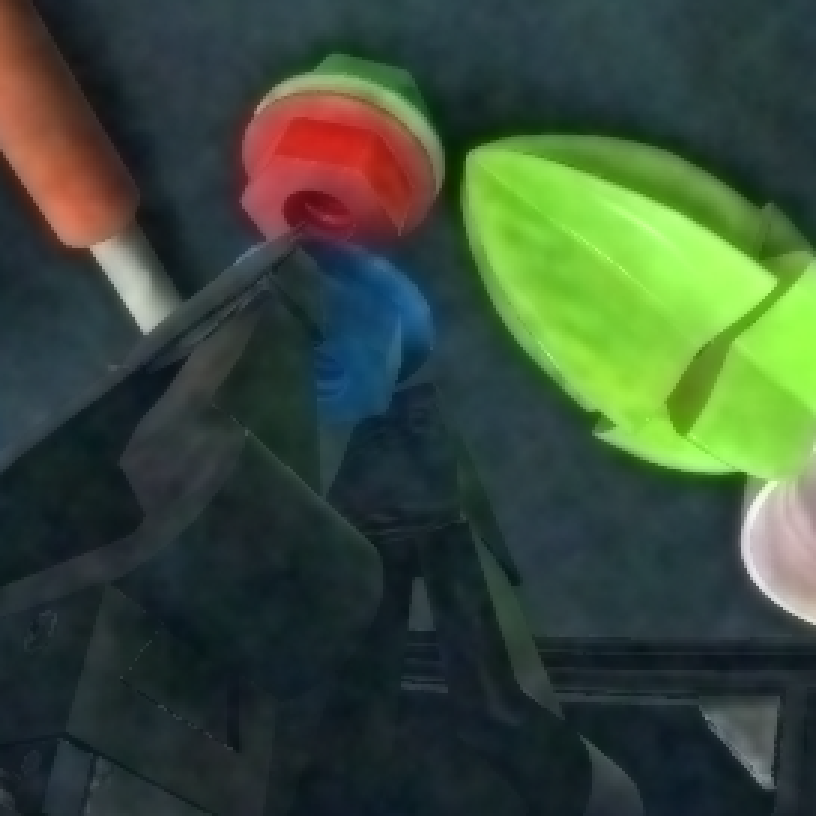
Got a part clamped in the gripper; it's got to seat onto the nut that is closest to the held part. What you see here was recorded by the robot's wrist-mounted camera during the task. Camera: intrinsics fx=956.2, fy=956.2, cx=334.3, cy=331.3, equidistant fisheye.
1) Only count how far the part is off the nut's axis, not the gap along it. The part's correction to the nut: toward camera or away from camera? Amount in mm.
Toward camera, 5.3 mm.
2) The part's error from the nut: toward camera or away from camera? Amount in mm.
Away from camera, 5.3 mm.
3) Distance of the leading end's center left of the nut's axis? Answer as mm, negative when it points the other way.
-7.3
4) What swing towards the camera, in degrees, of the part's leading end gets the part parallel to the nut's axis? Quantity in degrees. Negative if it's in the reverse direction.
4
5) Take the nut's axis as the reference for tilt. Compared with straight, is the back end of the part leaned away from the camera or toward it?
Toward the camera
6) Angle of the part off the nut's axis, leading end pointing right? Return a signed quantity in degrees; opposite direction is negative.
-1
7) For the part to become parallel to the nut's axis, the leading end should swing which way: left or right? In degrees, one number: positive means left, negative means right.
-1
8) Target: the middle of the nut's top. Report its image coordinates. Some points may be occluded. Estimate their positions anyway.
(318, 219)
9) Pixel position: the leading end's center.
(329, 312)
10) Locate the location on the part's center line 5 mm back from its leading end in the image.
(321, 335)
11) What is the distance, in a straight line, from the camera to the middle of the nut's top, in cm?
15.7 cm
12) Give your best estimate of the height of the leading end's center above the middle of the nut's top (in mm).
13.0
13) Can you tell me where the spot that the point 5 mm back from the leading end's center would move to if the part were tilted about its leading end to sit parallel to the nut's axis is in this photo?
(320, 336)
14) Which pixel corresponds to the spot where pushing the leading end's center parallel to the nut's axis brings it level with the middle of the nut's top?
(351, 254)
